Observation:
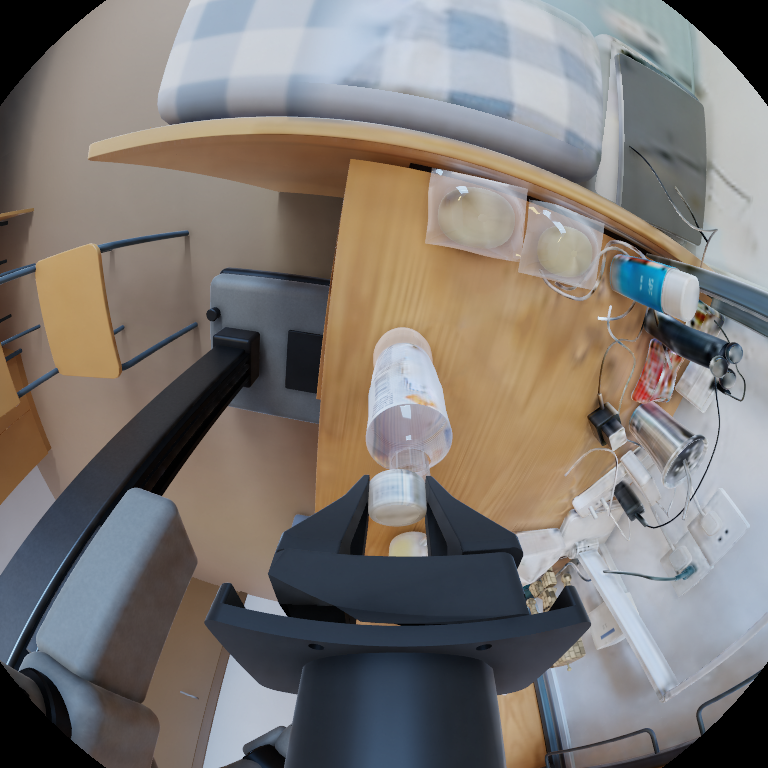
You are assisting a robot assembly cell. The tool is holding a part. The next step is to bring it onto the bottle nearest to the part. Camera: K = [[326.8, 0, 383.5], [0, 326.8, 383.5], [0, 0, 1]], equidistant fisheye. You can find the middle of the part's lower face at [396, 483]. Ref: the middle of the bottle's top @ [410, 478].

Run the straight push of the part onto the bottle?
No. Tilt the part's tail end 12 degrees nearer to the camera, pivoting on its leading end. Shift the part 7.5 mm to the right and 12.7 mm further from the camera. Then slide it straight on.

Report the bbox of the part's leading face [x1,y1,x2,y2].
[370, 468, 422, 496]

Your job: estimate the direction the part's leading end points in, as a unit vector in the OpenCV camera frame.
[0.00, -0.63, 0.77]

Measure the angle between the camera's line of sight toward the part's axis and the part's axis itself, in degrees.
57 degrees

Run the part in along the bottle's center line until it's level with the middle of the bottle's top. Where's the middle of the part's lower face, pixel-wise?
[396, 462]
